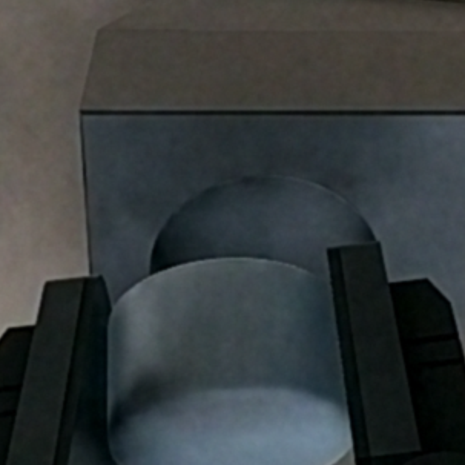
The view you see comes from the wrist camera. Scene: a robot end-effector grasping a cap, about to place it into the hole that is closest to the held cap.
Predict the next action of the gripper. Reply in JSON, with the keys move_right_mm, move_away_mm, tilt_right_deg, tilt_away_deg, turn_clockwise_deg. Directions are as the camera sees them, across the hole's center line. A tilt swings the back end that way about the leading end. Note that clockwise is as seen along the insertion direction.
{"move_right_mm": 5.4, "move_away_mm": 9.5, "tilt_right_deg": -4, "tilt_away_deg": -23, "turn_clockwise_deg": 0}
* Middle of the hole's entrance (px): [265, 273]
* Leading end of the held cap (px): [225, 316]
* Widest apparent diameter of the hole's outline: 232 px
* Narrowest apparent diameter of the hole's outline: 189 px
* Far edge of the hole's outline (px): [265, 364]
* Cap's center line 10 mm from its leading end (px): [230, 390]
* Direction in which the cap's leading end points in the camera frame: [-0.07, -0.76, 0.64]
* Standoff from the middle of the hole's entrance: 21.8 mm
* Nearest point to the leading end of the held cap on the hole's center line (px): [268, 375]
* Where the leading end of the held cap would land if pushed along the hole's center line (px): [227, 218]
